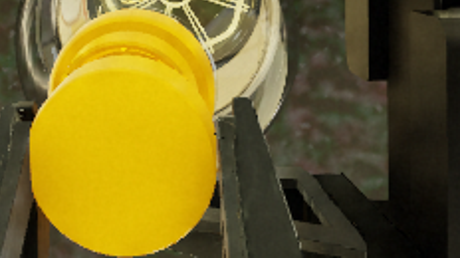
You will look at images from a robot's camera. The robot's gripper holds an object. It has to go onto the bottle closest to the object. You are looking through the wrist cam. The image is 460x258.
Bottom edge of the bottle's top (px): [123, 182]

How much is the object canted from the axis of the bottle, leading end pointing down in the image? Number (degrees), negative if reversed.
1
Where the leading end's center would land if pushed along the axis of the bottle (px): [130, 130]
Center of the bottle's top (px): [124, 111]
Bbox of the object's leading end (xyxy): [40, 55, 216, 230]

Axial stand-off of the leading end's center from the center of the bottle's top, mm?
Unclear from nearly end-on: probably 0 to 10 mm. A look from the side would settle it.

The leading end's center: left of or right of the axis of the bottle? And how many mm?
1 mm right

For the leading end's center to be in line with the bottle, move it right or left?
Left

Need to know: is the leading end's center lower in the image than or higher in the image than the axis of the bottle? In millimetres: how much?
3 mm lower

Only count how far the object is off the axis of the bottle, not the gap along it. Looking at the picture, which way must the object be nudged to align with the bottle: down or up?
Up
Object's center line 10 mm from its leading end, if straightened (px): [120, 160]
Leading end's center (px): [126, 143]
